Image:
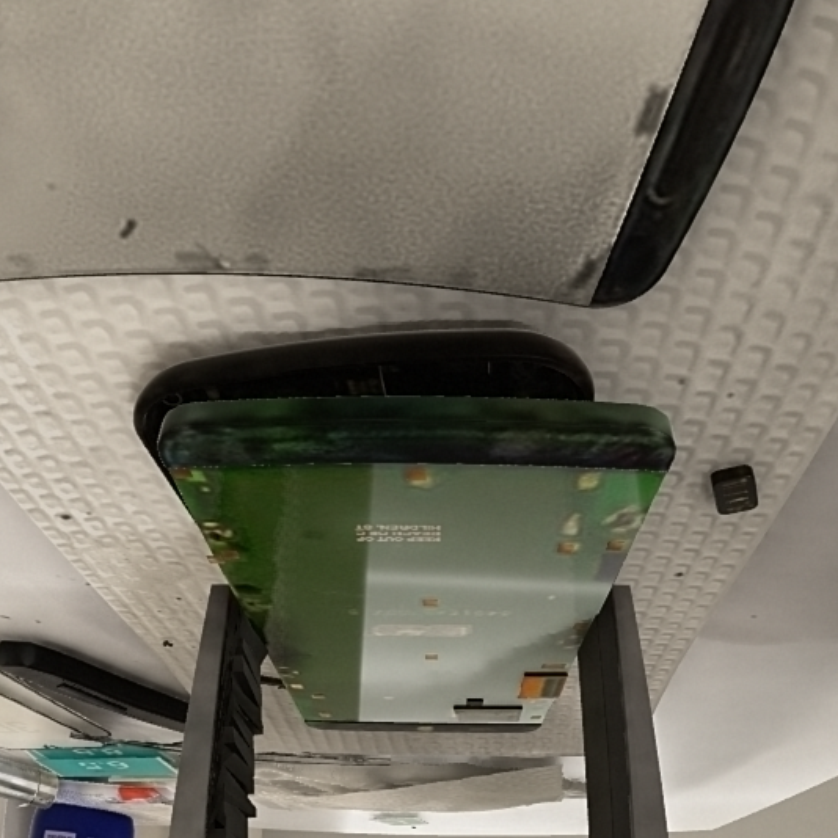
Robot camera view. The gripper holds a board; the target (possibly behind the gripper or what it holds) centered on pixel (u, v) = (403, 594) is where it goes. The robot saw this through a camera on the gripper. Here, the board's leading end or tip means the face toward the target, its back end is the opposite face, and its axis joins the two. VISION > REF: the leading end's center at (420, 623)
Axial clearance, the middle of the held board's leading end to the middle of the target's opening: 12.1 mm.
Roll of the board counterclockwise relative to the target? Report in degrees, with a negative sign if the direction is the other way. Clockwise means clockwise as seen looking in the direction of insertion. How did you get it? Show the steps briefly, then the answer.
Across its leading end, its midline runs from (259, 621) to (583, 625)
Matched to the target, that would run from (263, 627) to (585, 619)
So it's rolled about 5° clockwise
=> -5
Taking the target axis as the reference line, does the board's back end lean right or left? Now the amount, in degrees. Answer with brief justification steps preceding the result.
Leading end at (420, 623)
10 mm back along its center line: (419, 672)
If it were straight, that would be at (420, 672)
The difference has a component of 0.6 px left
At about 5.31 px/mm, that's 0.6 / 5.31 = 0.1 mm
Its back end leans asin(0.1 / 10) = 1° that way, so its leading end points right
=> Left, 1 degree
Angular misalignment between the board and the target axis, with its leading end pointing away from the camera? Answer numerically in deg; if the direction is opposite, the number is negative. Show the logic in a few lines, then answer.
If it were straight, the board would be seen about 66° from end-on
It's seen about 67° from end-on
Its back end leans 67 - 66 = 1° away from the camera, so its leading end points towards the camera
=> -1
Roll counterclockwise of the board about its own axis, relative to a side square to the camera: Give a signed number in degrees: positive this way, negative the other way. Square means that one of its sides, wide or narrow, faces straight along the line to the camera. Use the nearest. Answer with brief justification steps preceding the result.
Across its leading end, its midline runs from (259, 621) to (583, 625)
Square to the camera, that would run from (259, 620) to (582, 626)
So it's rolled about 1° counterclockwise
=> 1
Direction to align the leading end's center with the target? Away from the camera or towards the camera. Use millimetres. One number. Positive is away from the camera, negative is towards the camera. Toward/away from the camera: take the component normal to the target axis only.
11.8
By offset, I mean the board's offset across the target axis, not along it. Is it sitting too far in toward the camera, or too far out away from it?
Too far in toward the camera
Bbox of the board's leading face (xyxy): [151, 403, 682, 719]
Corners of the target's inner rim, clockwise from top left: (116, 397), (592, 355), (545, 693), (320, 700)
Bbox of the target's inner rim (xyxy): [116, 355, 592, 700]
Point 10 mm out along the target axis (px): (402, 637)
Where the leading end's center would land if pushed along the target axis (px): (421, 568)
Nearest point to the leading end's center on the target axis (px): (402, 646)
